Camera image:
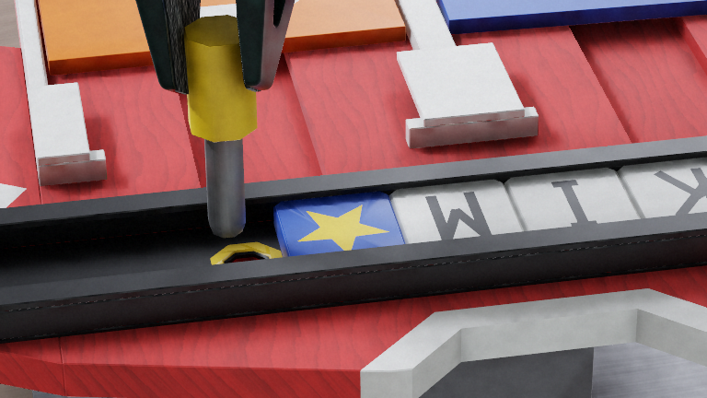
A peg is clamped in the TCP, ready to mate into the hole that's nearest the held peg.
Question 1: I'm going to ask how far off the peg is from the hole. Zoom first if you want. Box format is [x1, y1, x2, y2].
[120, 110, 320, 310]
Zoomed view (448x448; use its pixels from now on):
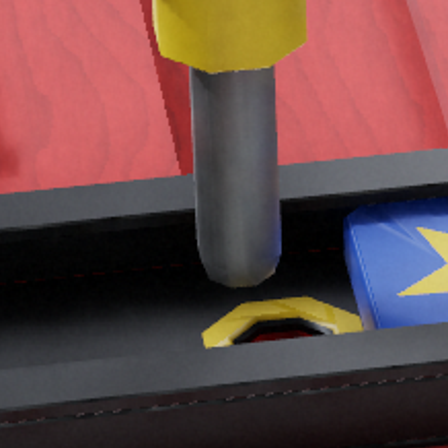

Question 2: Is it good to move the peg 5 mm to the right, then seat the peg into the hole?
Yes. It's already straight, so go ahead.
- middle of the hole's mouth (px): [285, 342]
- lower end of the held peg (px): [240, 271]
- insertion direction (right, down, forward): [0.01, 0.85, 0.53]
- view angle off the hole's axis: 57°
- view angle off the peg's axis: 58°
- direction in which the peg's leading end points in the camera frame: [0.01, 0.86, 0.51]
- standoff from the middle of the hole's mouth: 10 mm
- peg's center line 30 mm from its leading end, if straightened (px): [229, 38]
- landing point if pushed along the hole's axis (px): [243, 344]
